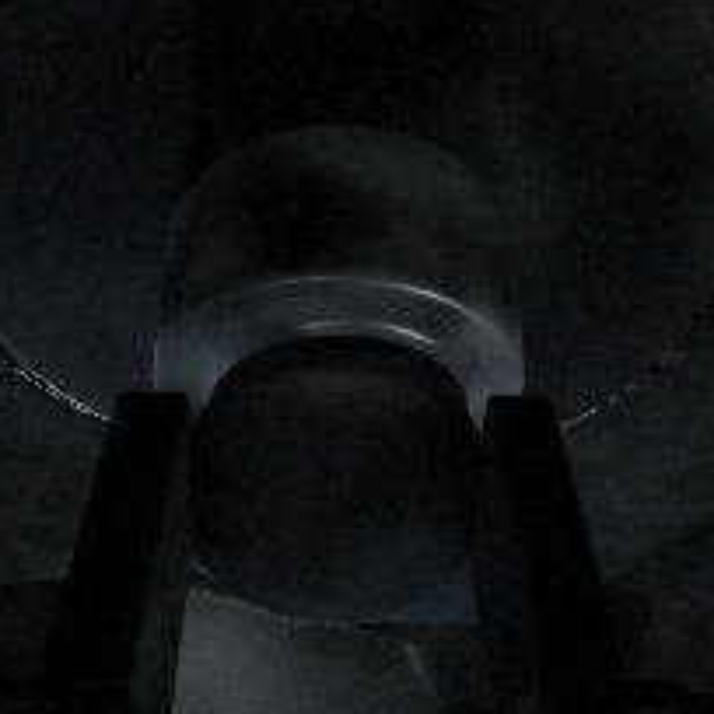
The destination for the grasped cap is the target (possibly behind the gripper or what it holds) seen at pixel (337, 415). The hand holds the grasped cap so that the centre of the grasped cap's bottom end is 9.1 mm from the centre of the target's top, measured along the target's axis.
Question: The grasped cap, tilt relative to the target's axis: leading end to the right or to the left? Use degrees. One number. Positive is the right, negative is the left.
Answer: 0
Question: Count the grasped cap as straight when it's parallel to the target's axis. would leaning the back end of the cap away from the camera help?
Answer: yes
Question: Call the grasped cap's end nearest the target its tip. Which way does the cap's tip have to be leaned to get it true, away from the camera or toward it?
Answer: Toward
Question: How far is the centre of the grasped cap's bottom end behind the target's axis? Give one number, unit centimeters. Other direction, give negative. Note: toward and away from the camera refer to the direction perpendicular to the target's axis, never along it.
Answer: -0.03
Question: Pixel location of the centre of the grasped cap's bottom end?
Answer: [334, 480]
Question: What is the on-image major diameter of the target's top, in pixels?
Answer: 275 px
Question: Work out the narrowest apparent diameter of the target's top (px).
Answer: 153 px
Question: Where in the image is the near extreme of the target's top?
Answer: [338, 329]
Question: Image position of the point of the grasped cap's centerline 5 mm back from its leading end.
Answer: [334, 505]
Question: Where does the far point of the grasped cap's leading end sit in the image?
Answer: [333, 597]
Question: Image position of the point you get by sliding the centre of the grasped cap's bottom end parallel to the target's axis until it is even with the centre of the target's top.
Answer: [334, 414]
